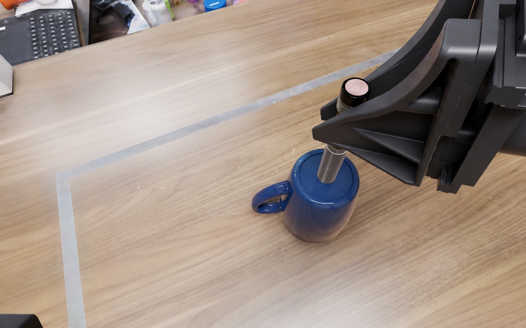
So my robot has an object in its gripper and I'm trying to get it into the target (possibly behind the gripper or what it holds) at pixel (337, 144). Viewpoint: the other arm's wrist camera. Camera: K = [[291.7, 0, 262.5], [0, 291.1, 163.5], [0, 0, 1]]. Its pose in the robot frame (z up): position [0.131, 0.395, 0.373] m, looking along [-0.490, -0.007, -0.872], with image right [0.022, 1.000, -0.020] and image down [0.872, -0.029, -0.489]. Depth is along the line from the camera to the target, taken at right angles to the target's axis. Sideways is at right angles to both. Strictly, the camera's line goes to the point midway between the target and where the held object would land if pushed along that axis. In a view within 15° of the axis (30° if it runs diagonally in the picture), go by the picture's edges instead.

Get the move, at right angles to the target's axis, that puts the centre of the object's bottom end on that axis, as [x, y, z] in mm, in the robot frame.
[-2.1, 0.4, 0.0]

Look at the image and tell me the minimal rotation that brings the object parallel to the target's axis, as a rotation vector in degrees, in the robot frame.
[-2, 1, 0]

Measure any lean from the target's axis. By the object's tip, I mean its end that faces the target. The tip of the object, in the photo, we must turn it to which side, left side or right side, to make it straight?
left

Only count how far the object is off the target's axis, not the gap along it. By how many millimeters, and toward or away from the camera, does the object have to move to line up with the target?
2.1 mm away from the camera.

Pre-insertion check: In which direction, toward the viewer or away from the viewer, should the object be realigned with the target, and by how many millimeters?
Away from the viewer, 2.1 mm

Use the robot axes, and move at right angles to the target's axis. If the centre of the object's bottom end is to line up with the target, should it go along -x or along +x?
-x

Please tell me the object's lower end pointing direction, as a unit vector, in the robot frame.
[0.02, 0.03, -1.00]

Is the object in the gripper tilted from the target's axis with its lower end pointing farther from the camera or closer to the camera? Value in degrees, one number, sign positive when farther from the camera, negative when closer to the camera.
0
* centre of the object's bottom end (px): (339, 141)
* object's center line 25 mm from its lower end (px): (345, 122)
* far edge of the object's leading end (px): (342, 134)
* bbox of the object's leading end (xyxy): [329, 133, 349, 150]
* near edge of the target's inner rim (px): (334, 153)
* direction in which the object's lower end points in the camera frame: [0.05, 0.50, 0.86]
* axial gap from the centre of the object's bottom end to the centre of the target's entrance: 7.4 mm
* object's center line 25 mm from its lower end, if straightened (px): (346, 123)
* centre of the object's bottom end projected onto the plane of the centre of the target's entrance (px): (337, 146)
